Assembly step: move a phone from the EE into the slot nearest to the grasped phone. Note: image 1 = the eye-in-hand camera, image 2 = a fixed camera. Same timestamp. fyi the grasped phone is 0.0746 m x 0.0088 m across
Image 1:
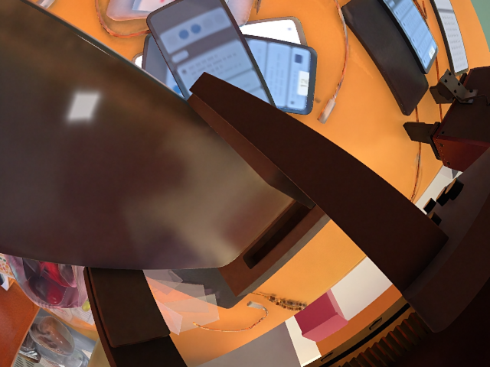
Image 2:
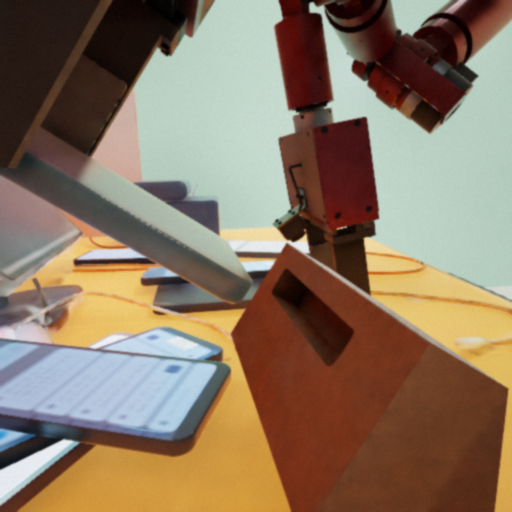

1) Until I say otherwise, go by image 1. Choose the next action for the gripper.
It's lined up and straight, so push it straight in.
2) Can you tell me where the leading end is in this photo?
(259, 227)
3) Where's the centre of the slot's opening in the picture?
(278, 231)
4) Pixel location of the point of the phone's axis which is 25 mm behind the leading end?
(238, 224)
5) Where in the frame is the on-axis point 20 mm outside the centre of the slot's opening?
(267, 229)
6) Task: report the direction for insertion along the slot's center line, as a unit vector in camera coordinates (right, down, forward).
[0.54, 0.27, 0.80]
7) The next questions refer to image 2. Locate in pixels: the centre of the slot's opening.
(302, 307)
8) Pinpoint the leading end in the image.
(234, 268)
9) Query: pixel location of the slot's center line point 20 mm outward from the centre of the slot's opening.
(260, 283)
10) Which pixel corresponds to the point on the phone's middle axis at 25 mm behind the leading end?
(174, 233)
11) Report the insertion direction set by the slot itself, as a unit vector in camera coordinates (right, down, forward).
[0.83, 0.48, 0.27]
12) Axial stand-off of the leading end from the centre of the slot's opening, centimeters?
3.16 cm
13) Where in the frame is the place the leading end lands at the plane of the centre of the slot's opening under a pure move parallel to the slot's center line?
(302, 307)
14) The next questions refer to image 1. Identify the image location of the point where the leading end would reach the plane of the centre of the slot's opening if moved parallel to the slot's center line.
(278, 231)
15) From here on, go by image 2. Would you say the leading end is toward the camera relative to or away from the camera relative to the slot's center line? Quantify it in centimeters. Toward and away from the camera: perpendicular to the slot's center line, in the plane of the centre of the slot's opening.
0.00 cm
